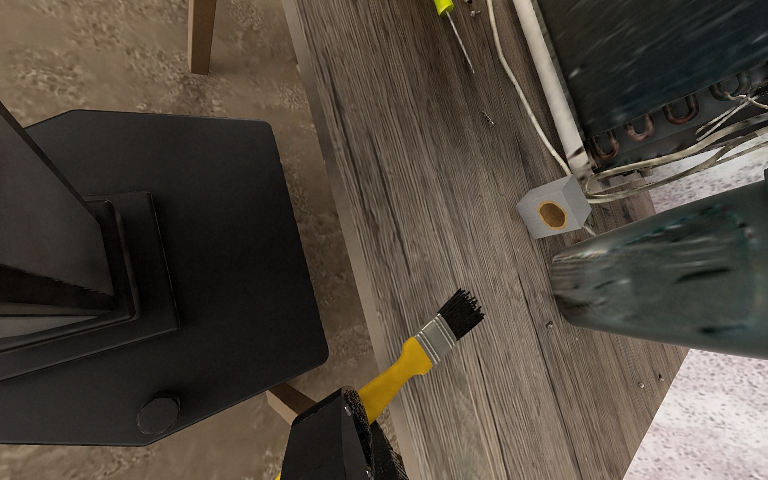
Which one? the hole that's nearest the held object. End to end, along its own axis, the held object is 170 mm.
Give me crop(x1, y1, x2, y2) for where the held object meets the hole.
crop(310, 70, 650, 410)
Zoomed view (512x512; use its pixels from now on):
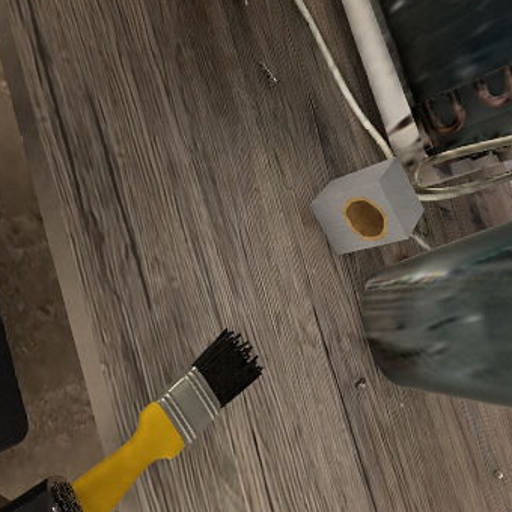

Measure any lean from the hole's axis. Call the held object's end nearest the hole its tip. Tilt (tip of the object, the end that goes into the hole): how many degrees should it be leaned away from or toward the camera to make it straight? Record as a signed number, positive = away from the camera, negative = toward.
7°

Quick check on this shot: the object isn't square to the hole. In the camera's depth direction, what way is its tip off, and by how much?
Toward the camera, 7°

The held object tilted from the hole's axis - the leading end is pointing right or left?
Right

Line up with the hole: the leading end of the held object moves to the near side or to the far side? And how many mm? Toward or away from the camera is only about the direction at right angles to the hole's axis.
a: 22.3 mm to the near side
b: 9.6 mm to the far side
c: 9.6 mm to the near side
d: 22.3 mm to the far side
b

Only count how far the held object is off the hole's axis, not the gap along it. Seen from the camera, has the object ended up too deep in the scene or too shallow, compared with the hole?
Too shallow
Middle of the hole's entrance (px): (365, 218)
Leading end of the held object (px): (244, 349)
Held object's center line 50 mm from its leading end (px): (179, 413)
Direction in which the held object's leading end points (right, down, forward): [0.74, -0.51, 0.44]
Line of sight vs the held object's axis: 59°
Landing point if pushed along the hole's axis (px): (358, 201)
